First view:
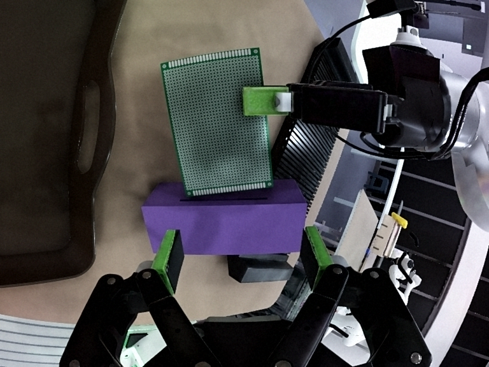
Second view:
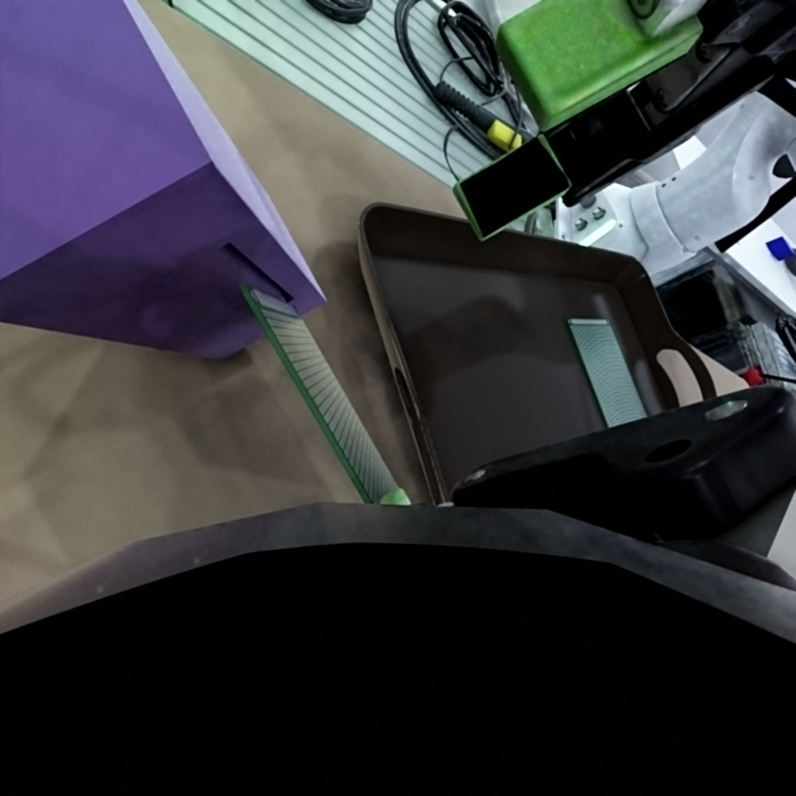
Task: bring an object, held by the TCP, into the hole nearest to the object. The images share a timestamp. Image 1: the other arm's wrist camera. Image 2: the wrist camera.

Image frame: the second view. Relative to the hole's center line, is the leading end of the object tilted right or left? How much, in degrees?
left, 1.0°

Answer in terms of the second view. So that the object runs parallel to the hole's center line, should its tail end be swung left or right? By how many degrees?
left, 1.0°

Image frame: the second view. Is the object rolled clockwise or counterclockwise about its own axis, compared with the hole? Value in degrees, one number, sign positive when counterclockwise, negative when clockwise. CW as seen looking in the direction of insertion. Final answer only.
+0.3

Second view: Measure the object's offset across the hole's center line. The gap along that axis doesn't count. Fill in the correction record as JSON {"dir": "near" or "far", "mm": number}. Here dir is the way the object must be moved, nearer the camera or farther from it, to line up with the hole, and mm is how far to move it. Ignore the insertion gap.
{"dir": "far", "mm": 6.1}

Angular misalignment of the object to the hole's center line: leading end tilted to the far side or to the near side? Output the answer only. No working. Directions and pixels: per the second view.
near side

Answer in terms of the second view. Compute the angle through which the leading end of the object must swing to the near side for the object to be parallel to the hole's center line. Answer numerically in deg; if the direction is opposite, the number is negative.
-5.6
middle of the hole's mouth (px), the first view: x=223, y=199
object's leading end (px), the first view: x=229, y=191
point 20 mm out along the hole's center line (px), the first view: x=221, y=179
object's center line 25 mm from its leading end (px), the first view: x=225, y=165
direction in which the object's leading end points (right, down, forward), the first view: [0.12, 0.91, 0.40]
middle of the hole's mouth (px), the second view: x=264, y=280
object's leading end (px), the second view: x=273, y=298
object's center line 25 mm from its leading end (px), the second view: x=313, y=368
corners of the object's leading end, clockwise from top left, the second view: x=238, y=286, x=244, y=283, x=294, y=305, x=291, y=307
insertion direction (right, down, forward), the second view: [-0.48, -0.87, -0.01]
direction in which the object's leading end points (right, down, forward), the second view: [-0.49, -0.87, -0.11]
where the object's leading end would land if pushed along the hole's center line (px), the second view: x=260, y=275
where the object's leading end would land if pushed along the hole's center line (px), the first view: x=229, y=199
